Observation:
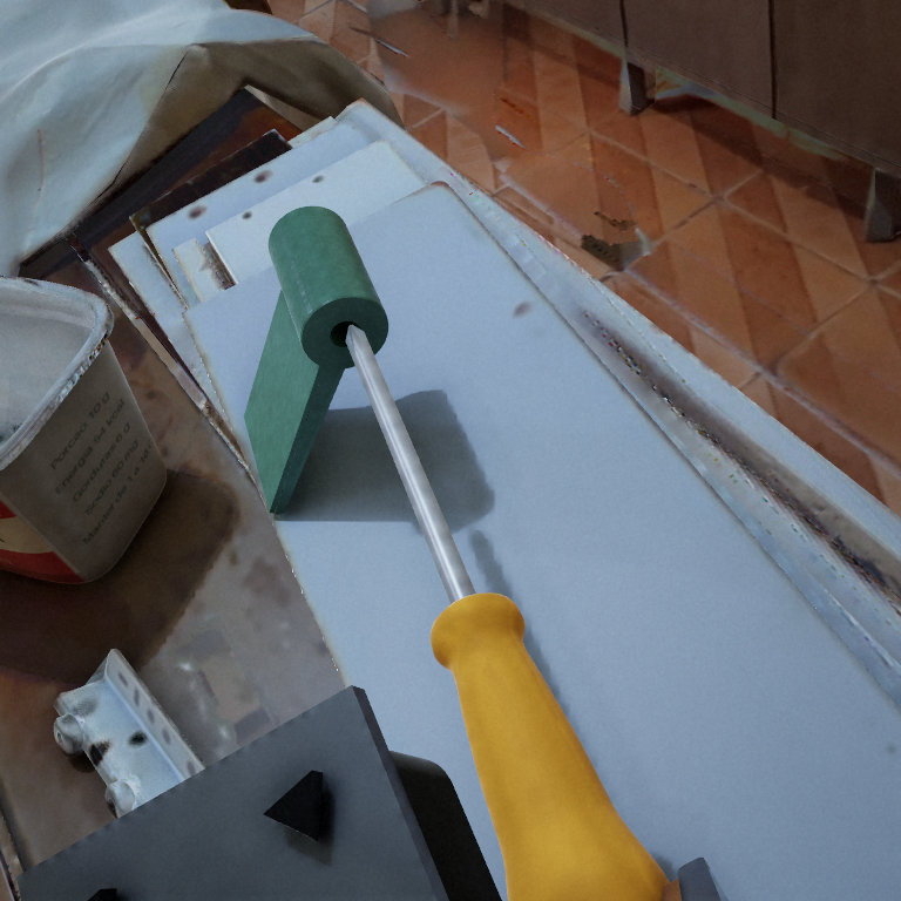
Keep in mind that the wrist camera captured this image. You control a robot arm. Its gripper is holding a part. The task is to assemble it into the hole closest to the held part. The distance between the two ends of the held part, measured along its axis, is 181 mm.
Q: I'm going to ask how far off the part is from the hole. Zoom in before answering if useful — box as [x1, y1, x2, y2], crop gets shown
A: [240, 270, 400, 430]
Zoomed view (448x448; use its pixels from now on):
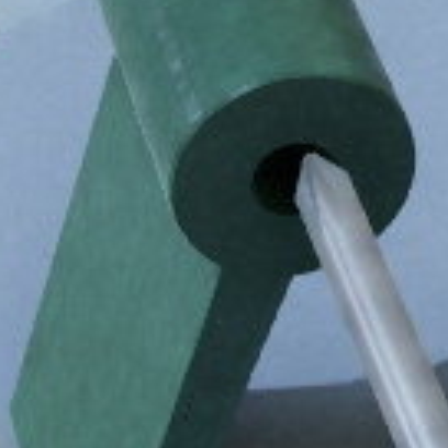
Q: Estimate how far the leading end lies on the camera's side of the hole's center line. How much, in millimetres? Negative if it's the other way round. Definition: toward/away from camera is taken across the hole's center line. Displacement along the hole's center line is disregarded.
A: +4.9
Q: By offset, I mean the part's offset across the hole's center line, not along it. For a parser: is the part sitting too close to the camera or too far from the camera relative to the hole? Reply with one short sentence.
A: It is too close to the camera.
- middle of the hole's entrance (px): (295, 179)
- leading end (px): (307, 154)
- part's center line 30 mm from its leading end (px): (402, 381)
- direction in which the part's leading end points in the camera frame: [-0.31, -0.66, 0.68]
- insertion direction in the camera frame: [-0.31, -0.67, 0.67]
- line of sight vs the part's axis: 38°
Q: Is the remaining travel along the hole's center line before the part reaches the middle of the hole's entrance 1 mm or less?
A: no
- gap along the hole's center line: 3.5 mm
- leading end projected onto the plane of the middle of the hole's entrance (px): (297, 130)
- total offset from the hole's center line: 5.2 mm
